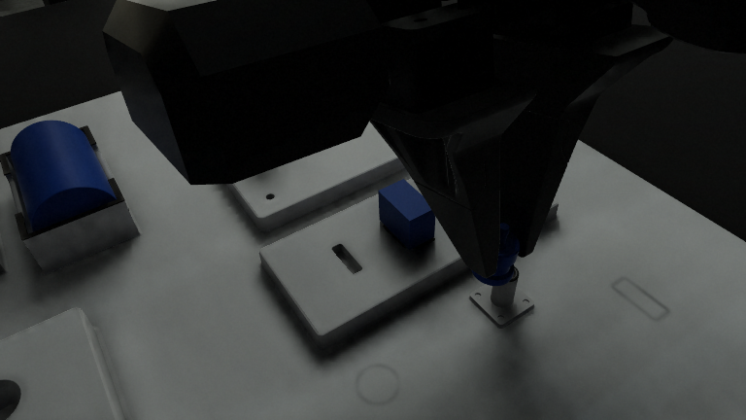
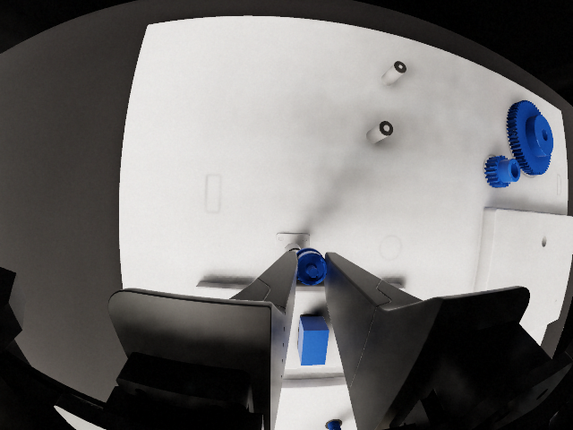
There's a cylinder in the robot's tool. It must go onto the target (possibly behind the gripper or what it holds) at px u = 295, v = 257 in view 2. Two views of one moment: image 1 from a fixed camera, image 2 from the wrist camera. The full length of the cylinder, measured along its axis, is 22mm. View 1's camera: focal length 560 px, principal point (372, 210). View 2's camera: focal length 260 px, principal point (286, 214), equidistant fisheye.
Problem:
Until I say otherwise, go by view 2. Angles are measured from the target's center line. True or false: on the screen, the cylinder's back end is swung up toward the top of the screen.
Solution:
True

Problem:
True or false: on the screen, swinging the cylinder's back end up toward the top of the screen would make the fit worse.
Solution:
True

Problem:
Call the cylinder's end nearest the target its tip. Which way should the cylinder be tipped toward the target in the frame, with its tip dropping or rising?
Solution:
rising

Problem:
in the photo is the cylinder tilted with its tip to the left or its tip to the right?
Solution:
right

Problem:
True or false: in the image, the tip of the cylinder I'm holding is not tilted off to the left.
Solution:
True

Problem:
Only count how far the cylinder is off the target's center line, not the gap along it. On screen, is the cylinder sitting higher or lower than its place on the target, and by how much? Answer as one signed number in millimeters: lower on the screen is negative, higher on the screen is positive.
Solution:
-2.4 mm

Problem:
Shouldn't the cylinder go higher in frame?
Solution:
Yes

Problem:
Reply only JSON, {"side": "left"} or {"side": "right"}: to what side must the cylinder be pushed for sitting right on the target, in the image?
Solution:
{"side": "left"}

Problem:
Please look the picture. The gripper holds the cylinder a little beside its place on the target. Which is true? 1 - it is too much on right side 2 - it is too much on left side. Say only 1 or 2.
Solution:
1
